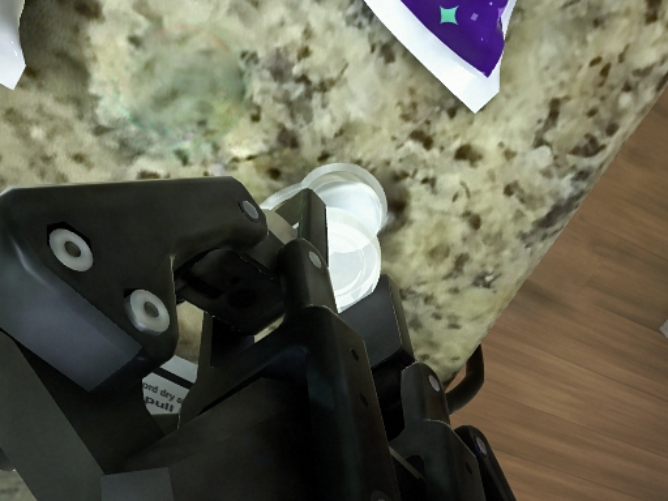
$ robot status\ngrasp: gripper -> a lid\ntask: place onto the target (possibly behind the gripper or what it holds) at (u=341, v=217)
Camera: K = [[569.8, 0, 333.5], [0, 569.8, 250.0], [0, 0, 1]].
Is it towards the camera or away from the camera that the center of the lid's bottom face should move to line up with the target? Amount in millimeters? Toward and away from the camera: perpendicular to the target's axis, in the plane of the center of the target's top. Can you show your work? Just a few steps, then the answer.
Leading end at (325, 255), target at (341, 217)
Gap along the axis ≈ 22.3 mm
Pushed straight on, it lands at (323, 223)
Its miss has a component of 3.7 px away from the camera
Scale that way ≈ 2.77 px/mm
Offset = 3.7 / 2.77 = 1.3 mm
Answer: towards, 1.3 mm
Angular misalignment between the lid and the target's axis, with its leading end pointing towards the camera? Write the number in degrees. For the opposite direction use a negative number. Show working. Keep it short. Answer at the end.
If it were straight, the lid would be seen about 29° from end-on
It's seen about 31° from end-on
Its back end leans 31 - 29 = 2° away from the camera, so its leading end points towards the camera
Answer: 2
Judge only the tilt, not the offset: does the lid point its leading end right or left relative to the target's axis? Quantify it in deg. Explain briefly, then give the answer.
Leading end at (325, 255)
10 mm back along its center line: (324, 274)
If it were straight, that would be at (327, 273)
The difference has a component of 2.6 px left
At about 3.6 px/mm, that's 2.6 / 3.6 = 0.7 mm
Its back end leans asin(0.7 / 10) = 4° that way, so its leading end points right
Answer: right, 4°
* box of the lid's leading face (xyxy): [271, 206, 380, 300]
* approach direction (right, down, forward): [-0.05, -0.47, 0.88]
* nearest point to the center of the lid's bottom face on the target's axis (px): (346, 249)
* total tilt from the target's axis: 5°
